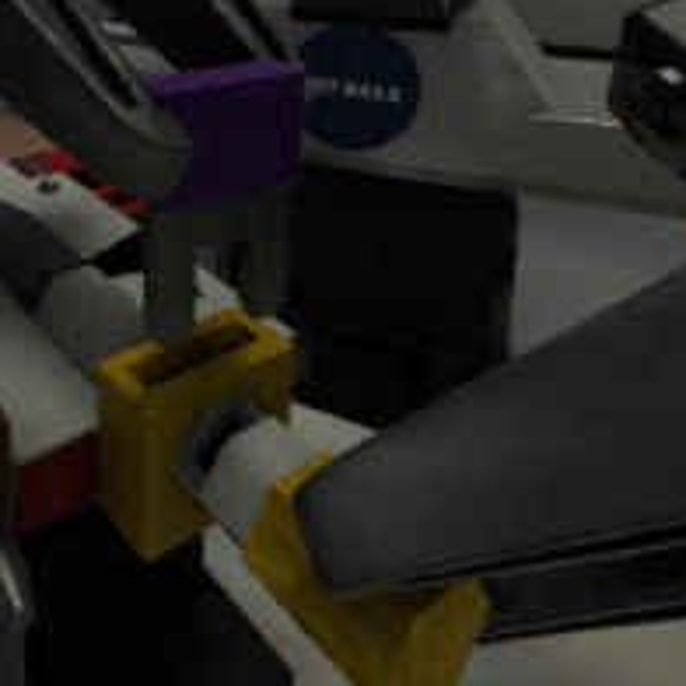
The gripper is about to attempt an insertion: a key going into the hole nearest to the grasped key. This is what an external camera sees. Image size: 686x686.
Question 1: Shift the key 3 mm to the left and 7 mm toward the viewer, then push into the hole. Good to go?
Not yet. That move goes the wrong way. Turn the key 8° anticlockwise, as seen from its top. Move the key 3 mm to the left and 7 mm away from the viewer. Then guide it straight in.
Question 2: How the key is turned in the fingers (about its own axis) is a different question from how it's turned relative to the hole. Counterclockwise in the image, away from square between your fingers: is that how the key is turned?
No
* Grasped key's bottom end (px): [215, 329]
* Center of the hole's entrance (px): [195, 352]
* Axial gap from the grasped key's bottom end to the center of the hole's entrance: 9 mm
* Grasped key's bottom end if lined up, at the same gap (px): [196, 304]
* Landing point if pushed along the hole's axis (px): [214, 378]
